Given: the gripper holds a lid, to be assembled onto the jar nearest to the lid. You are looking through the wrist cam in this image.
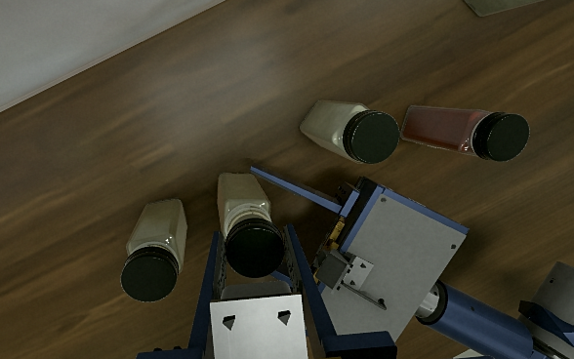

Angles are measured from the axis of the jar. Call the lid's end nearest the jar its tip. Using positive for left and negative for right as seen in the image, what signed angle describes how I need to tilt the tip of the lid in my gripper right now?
7°

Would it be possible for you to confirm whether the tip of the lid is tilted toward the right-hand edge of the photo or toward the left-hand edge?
It is tilted toward the right-hand edge.
